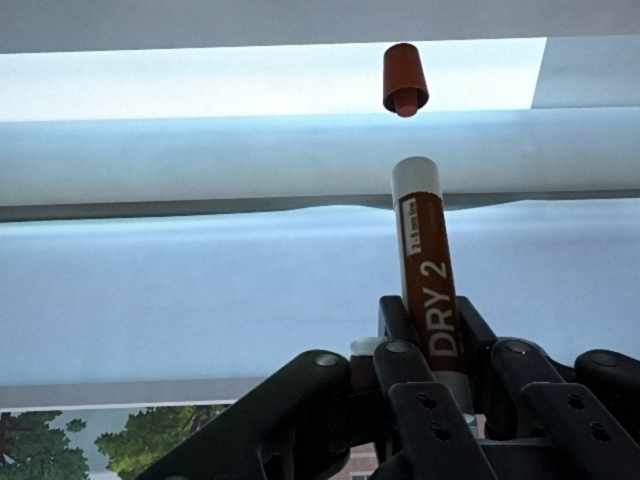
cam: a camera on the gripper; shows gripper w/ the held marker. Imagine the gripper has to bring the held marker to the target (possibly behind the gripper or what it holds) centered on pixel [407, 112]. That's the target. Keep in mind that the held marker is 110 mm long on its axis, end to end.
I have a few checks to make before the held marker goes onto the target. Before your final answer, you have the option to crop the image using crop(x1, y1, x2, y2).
crop(330, 10, 570, 250)
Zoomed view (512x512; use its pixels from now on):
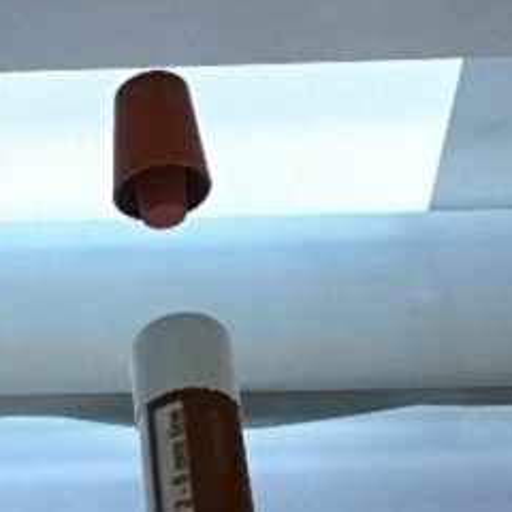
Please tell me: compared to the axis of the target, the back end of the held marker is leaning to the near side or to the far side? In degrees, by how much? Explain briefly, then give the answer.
If it were straight, the held marker would be seen about 63° from end-on
It's seen about 49° from end-on
Its back end leans 63 - 49 = 14° to the near side, so its leading end points to the far side
Final answer: near side, 14 degrees
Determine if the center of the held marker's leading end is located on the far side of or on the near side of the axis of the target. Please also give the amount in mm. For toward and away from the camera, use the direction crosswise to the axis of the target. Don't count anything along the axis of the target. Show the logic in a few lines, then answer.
Leading end at [179, 344], target at [164, 217]
Gap along the axis ≈ 28.8 mm
Pushed straight on, it lands at [163, 206]
Its miss has a component of 10.9 px to the near side
Scale that way ≈ 3.02 px/mm
Offset = 10.9 / 3.02 = 3.6 mm
Final answer: near side, 3.6 mm
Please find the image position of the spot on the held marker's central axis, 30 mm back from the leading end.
[197, 484]
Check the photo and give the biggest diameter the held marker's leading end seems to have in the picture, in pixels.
102 px
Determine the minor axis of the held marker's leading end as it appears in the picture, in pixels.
66 px
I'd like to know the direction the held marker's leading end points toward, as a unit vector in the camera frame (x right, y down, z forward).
[0.01, -0.83, 0.55]
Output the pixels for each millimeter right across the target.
5.4
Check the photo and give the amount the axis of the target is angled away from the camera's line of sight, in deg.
57 degrees
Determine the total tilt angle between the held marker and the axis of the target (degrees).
14 degrees
